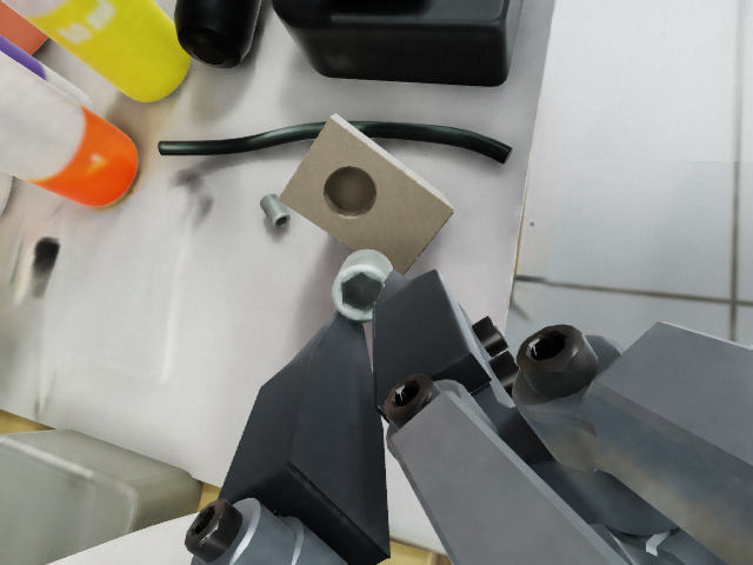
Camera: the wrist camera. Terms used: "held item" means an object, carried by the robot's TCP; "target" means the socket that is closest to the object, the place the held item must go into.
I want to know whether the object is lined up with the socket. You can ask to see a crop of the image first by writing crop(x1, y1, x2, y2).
crop(270, 130, 510, 370)
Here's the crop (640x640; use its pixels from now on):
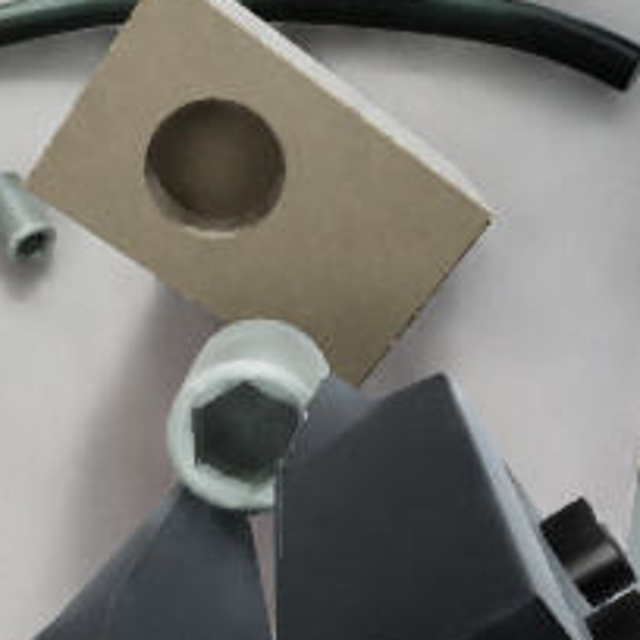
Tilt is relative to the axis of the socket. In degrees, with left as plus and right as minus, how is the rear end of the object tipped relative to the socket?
+4.4°
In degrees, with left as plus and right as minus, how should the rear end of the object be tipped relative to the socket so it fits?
-4.4°
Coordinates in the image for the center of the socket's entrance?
x=214, y=170
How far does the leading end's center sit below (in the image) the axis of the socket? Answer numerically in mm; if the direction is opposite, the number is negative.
15
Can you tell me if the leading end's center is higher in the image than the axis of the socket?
No
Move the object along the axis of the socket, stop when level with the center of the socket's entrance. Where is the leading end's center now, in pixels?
x=260, y=287
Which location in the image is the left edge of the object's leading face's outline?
x=191, y=385
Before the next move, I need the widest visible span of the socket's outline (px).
143 px
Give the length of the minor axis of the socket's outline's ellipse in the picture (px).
139 px
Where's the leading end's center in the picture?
x=261, y=386
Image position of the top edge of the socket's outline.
x=213, y=98
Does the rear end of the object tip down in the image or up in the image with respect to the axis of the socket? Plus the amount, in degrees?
Up, 6.2 degrees
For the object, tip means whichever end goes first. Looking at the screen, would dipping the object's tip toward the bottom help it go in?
No
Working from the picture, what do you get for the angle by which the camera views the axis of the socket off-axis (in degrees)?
11.5 degrees
